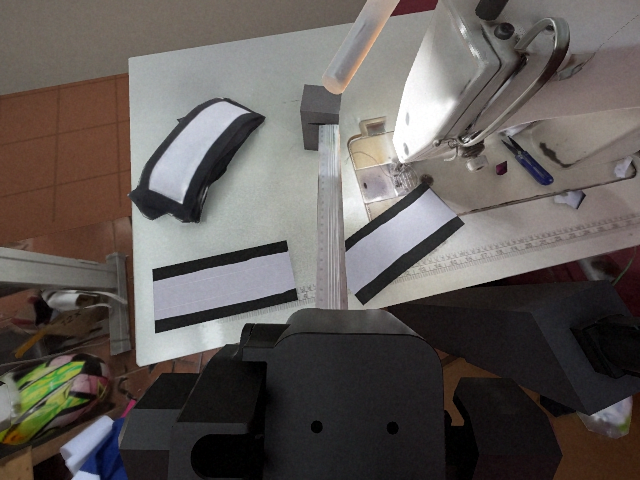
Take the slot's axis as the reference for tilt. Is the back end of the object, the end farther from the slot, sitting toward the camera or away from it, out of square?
Toward the camera
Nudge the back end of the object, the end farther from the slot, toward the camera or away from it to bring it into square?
Away from it
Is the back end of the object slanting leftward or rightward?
It slants rightward.
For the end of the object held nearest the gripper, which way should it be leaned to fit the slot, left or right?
left
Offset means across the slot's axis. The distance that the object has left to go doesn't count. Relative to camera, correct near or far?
Far
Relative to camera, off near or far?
Near
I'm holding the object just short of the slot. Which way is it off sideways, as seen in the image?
Right.
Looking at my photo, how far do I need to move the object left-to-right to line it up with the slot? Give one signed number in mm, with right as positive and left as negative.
-15.5 mm
